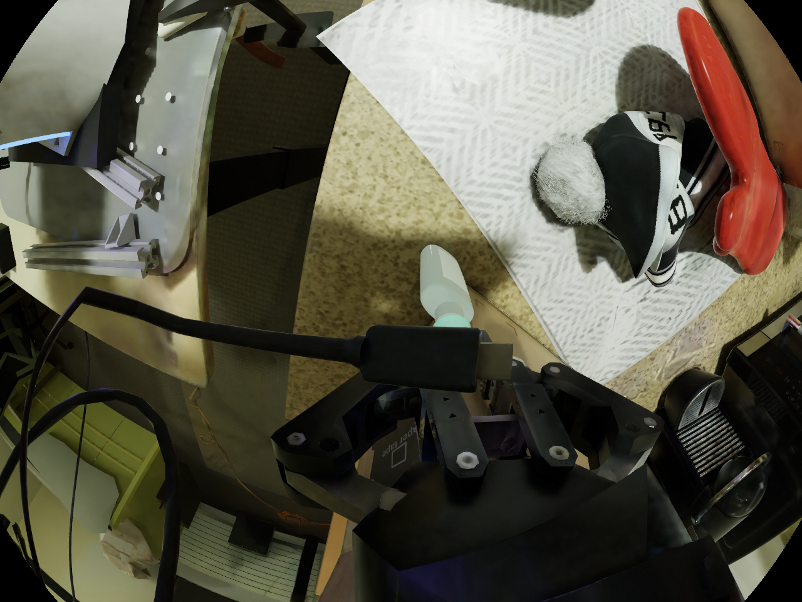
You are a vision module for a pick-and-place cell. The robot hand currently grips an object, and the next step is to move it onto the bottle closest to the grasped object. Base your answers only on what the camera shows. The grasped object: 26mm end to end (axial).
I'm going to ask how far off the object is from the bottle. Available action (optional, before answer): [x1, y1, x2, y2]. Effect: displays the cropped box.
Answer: [410, 270, 510, 370]
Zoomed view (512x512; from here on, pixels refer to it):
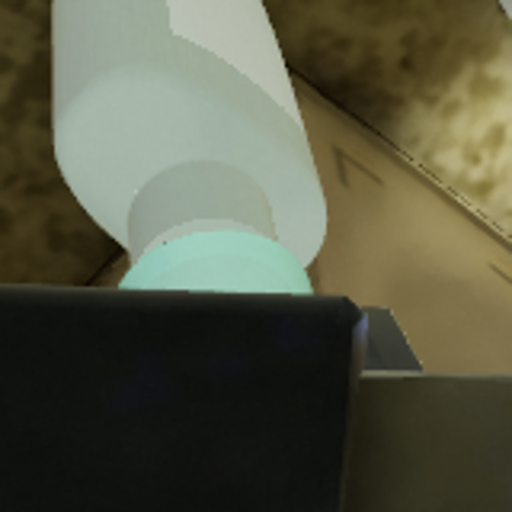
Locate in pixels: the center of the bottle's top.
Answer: (209, 284)
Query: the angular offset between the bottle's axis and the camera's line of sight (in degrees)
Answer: 33.6°
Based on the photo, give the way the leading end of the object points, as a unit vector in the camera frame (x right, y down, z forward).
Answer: [0.01, -0.61, 0.80]
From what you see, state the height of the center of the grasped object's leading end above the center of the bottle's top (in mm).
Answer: 4.0 mm
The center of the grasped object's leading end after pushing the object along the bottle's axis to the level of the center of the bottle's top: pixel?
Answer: (209, 285)
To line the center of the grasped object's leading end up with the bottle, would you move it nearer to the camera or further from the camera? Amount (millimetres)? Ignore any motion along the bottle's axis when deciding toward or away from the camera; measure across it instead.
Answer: Nearer, 0.2 mm
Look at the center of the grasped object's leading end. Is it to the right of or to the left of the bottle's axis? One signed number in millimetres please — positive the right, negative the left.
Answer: 0.0
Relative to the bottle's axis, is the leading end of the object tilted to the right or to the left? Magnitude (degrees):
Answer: Left, 0.7°
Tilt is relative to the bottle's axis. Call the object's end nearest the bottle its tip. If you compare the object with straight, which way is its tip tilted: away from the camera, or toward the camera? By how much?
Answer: Toward the camera, 9.0 degrees
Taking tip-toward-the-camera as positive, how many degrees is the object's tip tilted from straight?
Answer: 9.0 degrees
